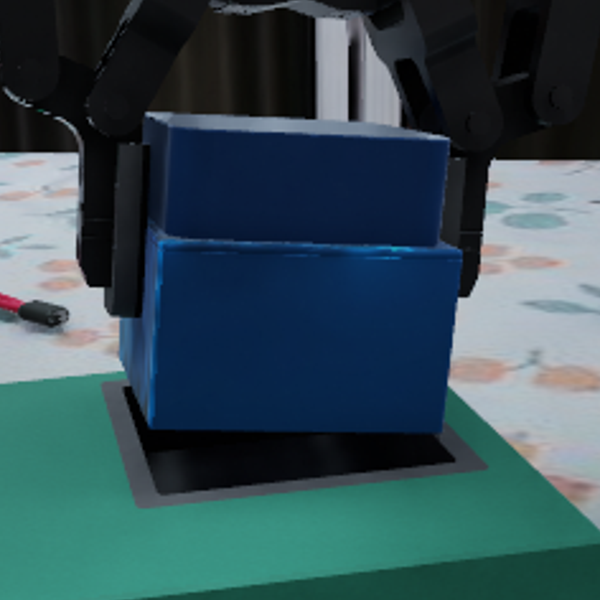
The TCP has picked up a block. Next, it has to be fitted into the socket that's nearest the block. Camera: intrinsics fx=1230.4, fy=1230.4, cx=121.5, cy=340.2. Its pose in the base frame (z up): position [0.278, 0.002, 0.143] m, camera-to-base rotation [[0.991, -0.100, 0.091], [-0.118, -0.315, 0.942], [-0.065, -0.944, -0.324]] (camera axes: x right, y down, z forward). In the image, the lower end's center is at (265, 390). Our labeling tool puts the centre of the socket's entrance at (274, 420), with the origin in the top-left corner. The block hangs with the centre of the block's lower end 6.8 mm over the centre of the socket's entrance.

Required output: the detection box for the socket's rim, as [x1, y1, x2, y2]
[121, 361, 458, 495]
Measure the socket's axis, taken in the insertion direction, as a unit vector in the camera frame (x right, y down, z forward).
[0.07, 0.94, 0.32]
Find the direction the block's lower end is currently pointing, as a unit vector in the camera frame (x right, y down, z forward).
[-0.05, 0.97, 0.23]
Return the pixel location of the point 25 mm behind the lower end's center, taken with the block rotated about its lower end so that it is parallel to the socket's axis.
(262, 286)
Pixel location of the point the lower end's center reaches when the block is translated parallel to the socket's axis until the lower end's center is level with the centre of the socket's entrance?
(266, 417)
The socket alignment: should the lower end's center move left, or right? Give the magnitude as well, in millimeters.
Right, 1.7 mm
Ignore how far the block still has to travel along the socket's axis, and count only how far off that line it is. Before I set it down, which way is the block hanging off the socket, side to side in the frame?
Left
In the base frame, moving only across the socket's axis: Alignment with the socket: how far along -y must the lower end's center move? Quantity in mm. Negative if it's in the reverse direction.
+2.4
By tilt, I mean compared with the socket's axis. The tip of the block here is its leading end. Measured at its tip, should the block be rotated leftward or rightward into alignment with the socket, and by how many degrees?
Rightward, 6°
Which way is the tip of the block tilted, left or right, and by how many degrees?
Left, 6 degrees
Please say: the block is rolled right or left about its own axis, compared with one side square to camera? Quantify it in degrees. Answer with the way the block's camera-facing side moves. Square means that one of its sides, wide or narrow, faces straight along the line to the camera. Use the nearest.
Right, 14°
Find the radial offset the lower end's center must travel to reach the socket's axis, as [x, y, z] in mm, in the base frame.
[1.2, -2.4, 0.0]
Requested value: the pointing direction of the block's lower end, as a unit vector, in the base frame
[-0.12, -0.08, -0.99]
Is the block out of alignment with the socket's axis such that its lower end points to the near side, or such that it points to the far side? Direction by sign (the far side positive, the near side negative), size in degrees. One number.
-6
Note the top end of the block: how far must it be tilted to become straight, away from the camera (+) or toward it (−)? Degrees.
-6°
